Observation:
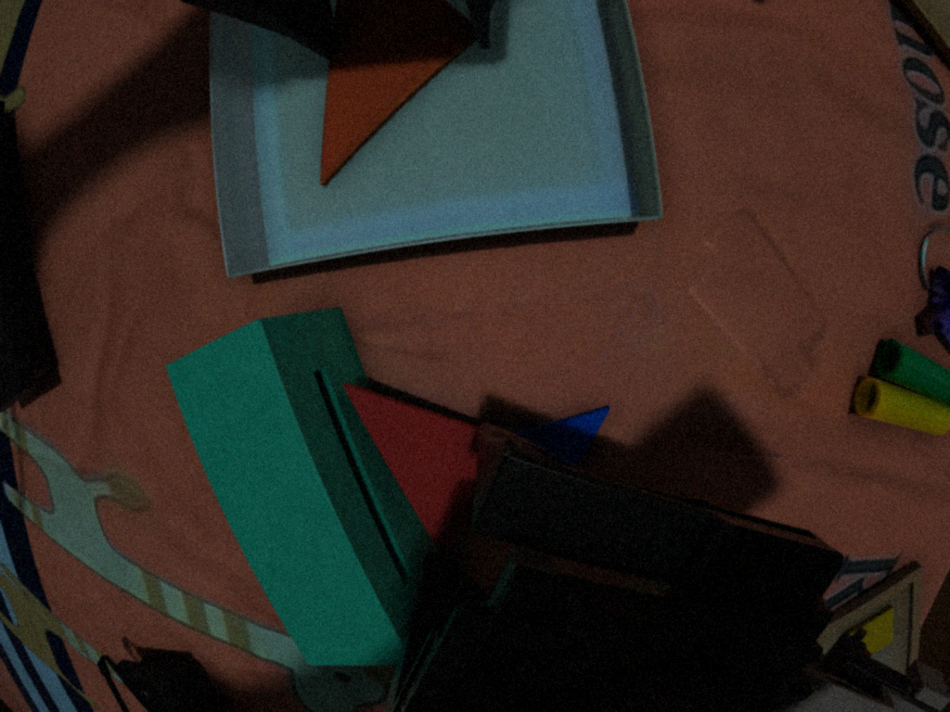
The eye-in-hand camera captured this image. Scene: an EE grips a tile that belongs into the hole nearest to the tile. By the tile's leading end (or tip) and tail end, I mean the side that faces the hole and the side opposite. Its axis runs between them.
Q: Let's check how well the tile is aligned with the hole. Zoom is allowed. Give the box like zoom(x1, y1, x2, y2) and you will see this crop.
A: zoom(270, 250, 610, 590)
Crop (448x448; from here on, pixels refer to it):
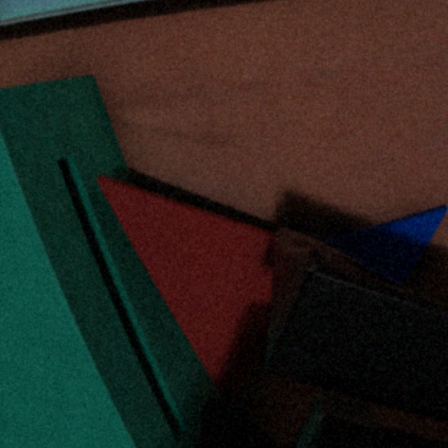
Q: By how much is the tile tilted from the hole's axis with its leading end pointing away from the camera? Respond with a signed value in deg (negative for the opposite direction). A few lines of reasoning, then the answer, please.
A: If it were straight, the tile would be seen about 64° from end-on
It's seen about 73° from end-on
Its tail end leans 73 - 64 = 9° further from the camera, so its leading end points nearer to the camera
So: -9
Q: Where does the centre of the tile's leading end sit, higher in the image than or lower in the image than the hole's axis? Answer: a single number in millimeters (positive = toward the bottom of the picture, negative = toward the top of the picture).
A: 1.9
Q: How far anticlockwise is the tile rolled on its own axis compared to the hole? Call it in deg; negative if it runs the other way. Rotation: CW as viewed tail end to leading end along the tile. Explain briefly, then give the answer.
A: Across its leading end, its midline runs from (97, 178) to (231, 407)
Matched to the hole, that would run from (103, 173) to (231, 418)
So it's rolled about 9° anticlockwise
So: 9
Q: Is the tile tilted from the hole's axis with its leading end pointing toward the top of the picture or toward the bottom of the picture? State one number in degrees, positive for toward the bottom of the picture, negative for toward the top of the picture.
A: 9
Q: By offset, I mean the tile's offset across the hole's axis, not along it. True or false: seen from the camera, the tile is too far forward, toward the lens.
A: False
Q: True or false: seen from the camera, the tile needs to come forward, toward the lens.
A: True
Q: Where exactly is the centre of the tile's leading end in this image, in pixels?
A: (168, 303)
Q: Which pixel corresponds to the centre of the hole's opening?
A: (123, 307)
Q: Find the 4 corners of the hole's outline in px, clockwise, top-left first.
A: (56, 160), (72, 154), (187, 429), (178, 445)
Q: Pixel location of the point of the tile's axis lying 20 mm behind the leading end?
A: (229, 277)
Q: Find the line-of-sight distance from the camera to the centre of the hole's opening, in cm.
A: 17.8 cm
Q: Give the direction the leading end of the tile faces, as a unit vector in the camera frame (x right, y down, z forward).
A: [-0.91, 0.42, 0.04]
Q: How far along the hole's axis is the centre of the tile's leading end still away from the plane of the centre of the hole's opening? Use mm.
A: 8.0 mm
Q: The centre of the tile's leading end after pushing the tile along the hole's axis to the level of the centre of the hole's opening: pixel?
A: (144, 309)
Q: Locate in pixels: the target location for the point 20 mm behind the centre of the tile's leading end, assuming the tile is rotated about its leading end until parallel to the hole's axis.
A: (230, 287)
